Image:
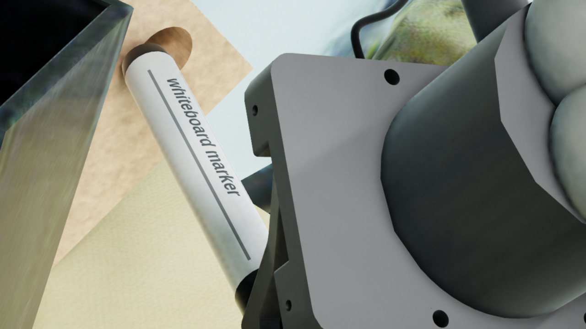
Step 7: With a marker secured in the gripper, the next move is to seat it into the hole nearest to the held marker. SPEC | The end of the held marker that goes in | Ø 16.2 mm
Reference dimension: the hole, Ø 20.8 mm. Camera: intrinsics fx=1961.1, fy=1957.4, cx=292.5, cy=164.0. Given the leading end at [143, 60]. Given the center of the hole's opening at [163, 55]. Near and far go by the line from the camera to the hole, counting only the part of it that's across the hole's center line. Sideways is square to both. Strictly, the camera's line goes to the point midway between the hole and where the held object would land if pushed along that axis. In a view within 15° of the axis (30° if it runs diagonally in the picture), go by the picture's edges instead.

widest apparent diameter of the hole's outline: 68 px
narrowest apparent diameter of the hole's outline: 45 px
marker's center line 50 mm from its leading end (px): [198, 163]
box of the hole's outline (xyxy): [134, 26, 192, 84]
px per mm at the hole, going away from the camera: 2.2
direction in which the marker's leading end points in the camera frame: [-0.36, -0.63, 0.69]
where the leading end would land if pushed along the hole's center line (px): [138, 55]
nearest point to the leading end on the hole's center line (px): [169, 60]
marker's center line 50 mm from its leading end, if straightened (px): [234, 153]

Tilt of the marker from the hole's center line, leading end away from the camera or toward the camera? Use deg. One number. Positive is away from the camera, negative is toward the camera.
8

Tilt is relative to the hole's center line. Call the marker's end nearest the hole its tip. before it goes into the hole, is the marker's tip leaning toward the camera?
no

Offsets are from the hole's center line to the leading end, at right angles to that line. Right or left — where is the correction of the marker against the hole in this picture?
Right

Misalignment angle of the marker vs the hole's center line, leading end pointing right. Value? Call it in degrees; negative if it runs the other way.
11

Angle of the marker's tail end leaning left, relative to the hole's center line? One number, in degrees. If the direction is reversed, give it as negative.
11

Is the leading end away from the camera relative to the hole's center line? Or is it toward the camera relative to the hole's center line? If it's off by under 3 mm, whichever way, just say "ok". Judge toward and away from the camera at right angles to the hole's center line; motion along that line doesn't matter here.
toward
